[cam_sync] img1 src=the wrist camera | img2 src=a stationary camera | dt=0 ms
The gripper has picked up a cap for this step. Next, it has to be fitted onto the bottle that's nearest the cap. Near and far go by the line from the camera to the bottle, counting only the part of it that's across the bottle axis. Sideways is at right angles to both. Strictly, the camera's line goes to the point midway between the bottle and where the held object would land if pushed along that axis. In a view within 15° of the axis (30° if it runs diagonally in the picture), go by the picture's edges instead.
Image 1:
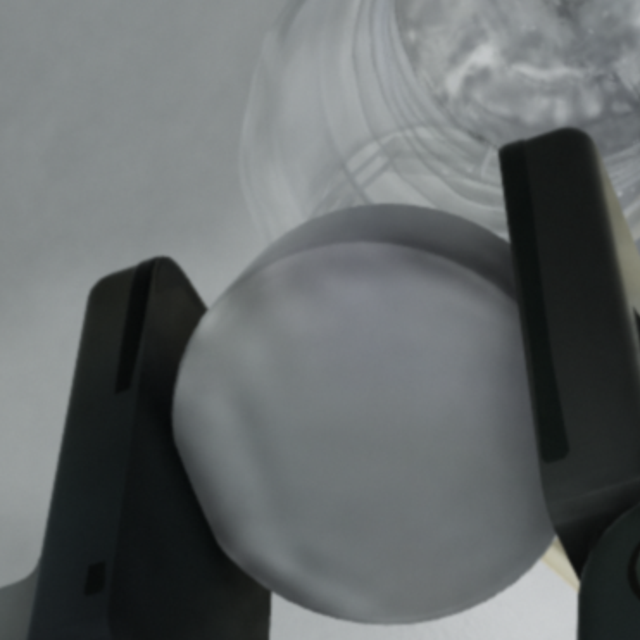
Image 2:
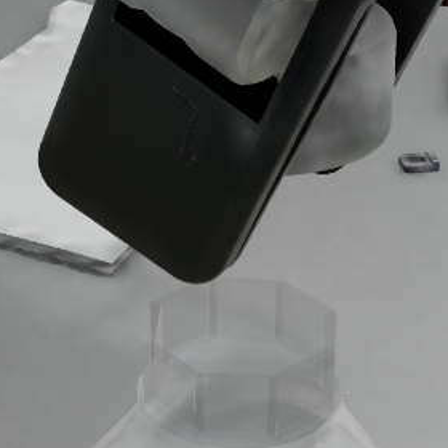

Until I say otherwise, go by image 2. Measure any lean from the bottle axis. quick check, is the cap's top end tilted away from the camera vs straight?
yes
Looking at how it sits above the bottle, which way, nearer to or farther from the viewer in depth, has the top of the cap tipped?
Away from the viewer
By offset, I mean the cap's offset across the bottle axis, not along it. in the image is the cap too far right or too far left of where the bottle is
too far right
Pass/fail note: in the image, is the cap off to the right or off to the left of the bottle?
Off to the right
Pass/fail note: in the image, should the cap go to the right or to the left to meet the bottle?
To the left
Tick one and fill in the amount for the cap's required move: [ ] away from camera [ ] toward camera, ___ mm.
Toward camera, 1.1 mm
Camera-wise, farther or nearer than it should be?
Farther
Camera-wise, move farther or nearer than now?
Nearer
